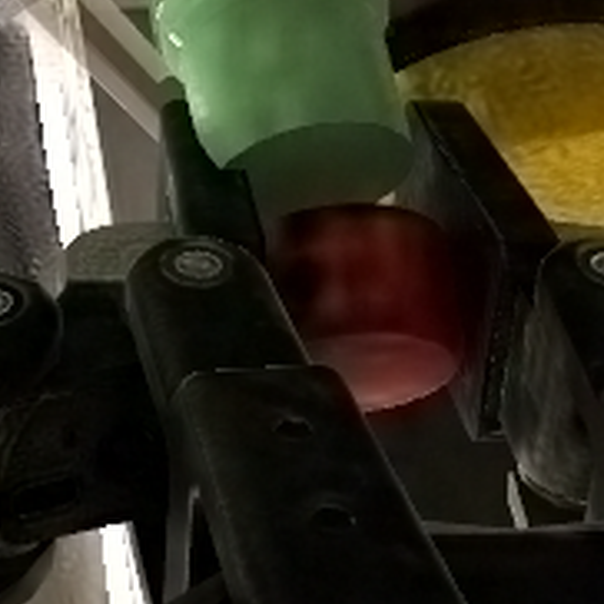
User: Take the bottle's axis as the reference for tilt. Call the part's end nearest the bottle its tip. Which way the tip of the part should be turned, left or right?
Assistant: It should be turned to the left.

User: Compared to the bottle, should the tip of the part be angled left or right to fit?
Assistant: Left.

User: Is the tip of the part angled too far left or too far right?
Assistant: Too far right

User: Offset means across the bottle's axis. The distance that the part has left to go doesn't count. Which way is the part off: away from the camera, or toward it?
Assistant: away
